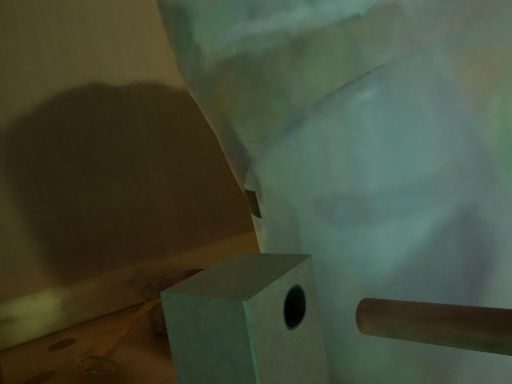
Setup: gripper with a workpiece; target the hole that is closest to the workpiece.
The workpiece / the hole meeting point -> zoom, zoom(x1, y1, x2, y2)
zoom(212, 84, 512, 384)
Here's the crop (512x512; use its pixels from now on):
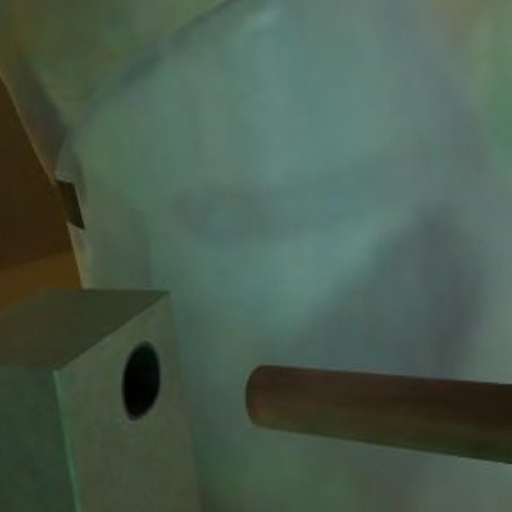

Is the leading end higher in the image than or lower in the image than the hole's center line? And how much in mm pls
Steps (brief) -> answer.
Leading end at (250, 396), hole at (142, 381)
Gap along the axis ≈ 23.8 mm
Pushed straight in, it lands at (132, 383)
Its miss has a component of 2.6 px toward the bottom of the picture
Scale that way ≈ 5.24 px/mm
Offset = 2.6 / 5.24 = 0.5 mm
Answer: 0.5 mm lower

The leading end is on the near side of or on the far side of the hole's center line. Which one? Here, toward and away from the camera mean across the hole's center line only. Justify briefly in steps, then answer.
Leading end at (250, 396), hole at (142, 381)
Gap along the axis ≈ 23.8 mm
Pushed straight in, it lands at (132, 383)
Its miss has a component of 9.3 px to the near side
Scale that way ≈ 2.46 px/mm
Offset = 9.3 / 2.46 = 3.8 mm
Answer: near side

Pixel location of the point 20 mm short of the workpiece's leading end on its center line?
(371, 407)

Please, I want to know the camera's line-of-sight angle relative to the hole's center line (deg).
61

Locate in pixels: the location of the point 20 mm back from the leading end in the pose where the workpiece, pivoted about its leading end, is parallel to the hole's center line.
(371, 409)
